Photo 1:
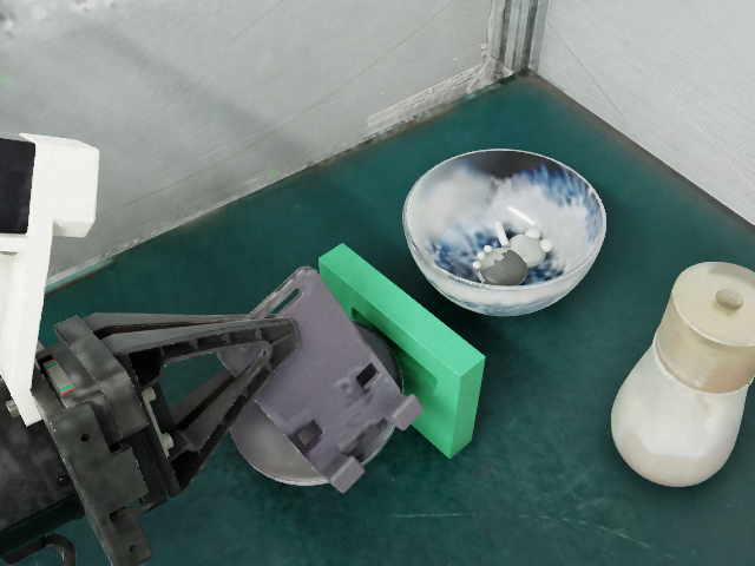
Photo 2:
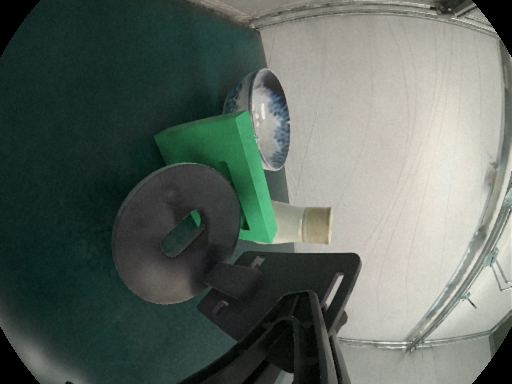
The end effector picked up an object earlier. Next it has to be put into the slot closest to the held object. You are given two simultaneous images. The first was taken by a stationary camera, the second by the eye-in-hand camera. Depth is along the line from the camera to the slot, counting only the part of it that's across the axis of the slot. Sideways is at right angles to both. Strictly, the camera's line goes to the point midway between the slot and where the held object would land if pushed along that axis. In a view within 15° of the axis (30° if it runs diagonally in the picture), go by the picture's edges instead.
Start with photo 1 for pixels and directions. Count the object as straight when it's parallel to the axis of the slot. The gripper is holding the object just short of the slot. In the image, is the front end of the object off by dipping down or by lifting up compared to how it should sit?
up

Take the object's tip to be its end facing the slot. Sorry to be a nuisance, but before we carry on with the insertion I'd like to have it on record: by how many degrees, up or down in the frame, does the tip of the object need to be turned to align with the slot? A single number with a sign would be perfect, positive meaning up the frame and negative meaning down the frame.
-8°

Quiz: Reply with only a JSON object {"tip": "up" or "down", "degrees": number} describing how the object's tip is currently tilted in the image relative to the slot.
{"tip": "up", "degrees": 8}

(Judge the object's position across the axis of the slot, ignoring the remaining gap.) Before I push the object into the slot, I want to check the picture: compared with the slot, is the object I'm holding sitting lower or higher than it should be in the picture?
higher

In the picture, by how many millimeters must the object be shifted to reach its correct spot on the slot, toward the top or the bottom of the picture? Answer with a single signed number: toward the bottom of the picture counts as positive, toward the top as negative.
+8.9 mm

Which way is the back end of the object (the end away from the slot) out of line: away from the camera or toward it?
Away from the camera

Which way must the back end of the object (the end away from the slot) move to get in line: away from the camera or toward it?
Toward it
